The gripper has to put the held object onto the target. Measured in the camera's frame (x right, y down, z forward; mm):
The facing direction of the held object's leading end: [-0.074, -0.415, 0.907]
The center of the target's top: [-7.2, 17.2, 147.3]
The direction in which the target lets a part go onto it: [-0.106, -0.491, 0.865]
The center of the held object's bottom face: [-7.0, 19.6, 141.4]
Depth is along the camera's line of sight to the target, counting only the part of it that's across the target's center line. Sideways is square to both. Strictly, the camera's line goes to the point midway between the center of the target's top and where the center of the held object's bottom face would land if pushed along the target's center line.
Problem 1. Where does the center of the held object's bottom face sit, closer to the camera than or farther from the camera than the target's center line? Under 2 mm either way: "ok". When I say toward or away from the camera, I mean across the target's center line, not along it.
ok
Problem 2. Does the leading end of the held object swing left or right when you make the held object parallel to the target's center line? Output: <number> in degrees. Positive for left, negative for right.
1
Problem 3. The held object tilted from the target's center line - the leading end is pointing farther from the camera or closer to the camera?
farther
